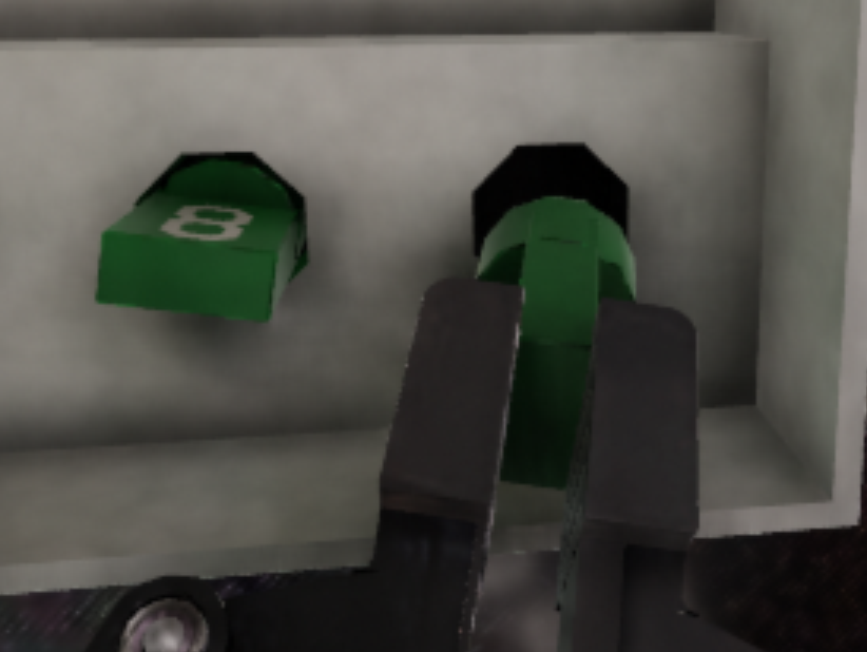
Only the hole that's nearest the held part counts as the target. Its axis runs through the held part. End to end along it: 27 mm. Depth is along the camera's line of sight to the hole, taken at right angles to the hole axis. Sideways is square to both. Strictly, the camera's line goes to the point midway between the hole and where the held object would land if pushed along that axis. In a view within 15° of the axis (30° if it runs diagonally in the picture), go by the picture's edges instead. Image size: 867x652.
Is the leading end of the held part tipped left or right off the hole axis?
right
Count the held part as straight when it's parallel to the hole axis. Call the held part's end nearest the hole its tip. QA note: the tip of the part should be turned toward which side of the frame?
Left
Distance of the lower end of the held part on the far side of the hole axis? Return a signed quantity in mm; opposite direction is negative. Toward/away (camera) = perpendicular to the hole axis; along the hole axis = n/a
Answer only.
2
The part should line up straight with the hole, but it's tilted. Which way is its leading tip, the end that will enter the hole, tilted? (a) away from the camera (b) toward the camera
b
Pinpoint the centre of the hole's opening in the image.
x=551, y=221
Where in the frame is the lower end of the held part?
x=558, y=254
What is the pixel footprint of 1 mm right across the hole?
8.8
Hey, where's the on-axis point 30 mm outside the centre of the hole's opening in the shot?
x=599, y=310
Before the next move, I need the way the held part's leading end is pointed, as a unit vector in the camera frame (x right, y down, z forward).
[0.06, -0.43, 0.90]
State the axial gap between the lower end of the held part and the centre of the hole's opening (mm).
4 mm
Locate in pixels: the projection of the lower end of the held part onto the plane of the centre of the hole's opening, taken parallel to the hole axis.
x=552, y=243
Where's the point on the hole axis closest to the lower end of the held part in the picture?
x=556, y=231
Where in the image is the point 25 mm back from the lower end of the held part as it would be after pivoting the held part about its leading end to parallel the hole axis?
x=599, y=336
